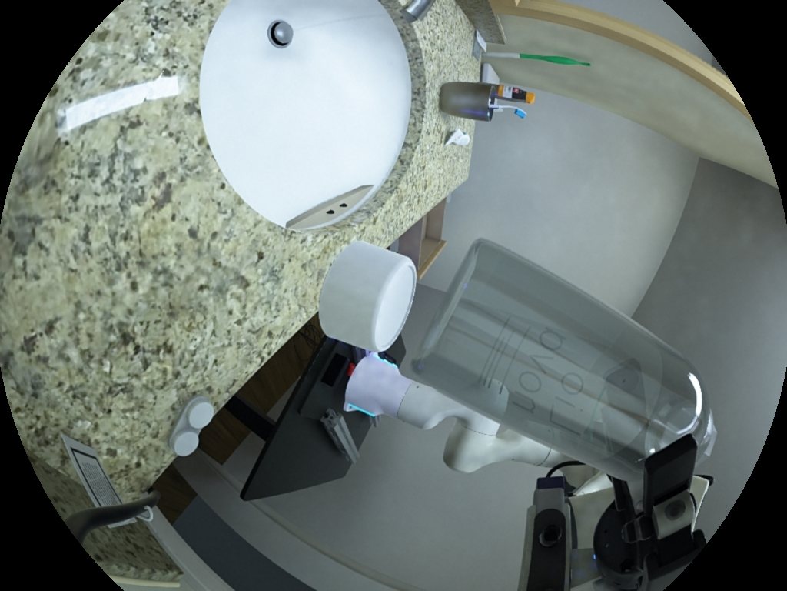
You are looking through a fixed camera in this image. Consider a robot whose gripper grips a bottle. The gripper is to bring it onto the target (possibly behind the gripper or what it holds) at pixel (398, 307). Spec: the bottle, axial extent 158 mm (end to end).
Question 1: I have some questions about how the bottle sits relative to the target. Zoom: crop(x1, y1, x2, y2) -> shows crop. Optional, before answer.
crop(307, 111, 787, 591)
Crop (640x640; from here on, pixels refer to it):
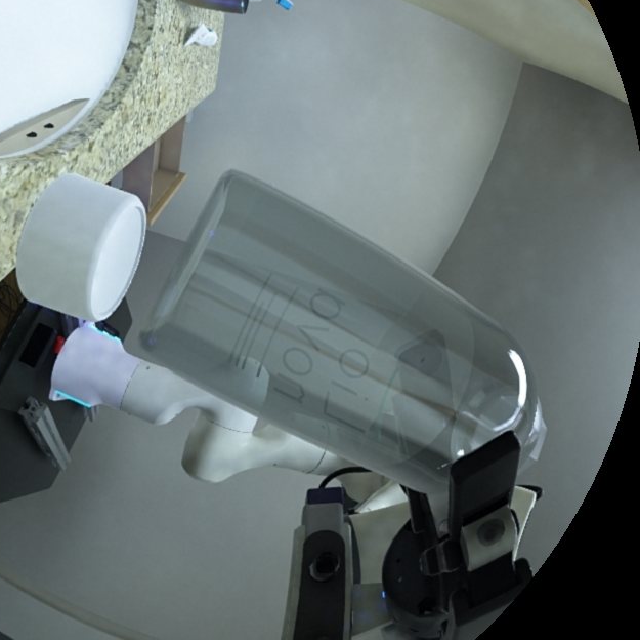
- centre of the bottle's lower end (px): [183, 257]
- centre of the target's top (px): [122, 261]
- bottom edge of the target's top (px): [101, 323]
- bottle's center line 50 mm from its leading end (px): [336, 339]
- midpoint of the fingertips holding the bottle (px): [445, 375]
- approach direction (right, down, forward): [-0.90, -0.30, 0.33]
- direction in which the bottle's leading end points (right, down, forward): [-0.86, -0.46, 0.22]
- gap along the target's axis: 12.8 mm
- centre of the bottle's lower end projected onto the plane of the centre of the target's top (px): [139, 243]
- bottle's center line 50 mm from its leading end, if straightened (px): [354, 314]
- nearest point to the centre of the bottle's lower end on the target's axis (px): [169, 278]
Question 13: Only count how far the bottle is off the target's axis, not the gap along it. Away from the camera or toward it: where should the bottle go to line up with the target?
Toward it
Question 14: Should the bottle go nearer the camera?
Yes
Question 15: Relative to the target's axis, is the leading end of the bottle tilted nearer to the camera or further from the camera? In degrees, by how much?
nearer, 6°
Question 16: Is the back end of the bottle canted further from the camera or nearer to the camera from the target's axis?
further
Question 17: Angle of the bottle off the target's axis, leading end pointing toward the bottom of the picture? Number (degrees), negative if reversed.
-9
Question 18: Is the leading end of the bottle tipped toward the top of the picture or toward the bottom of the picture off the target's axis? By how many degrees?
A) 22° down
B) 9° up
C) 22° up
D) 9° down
B
